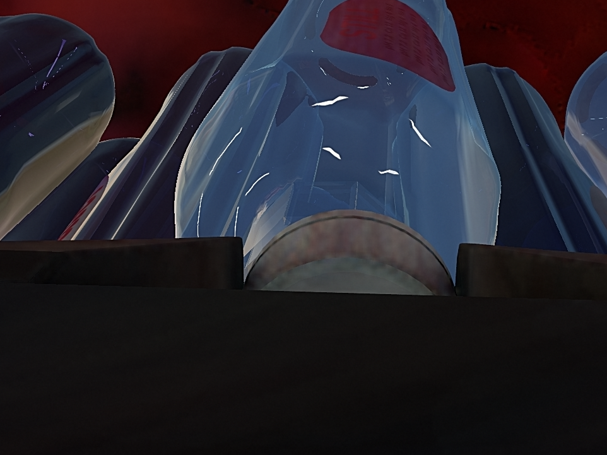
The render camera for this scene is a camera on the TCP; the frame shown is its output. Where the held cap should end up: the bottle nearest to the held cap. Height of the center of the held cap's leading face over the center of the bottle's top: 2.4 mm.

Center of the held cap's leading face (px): (348, 312)
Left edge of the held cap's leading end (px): (241, 298)
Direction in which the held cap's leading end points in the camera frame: [0.05, -0.26, 0.96]
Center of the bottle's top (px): (322, 293)
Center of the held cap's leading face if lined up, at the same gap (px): (321, 300)
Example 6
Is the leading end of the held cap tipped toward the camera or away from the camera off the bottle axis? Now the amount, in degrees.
4 deg away
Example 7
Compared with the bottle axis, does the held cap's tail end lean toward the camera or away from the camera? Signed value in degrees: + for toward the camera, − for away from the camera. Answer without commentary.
4
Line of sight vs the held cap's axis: 23 deg
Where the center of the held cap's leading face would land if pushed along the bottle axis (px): (349, 304)
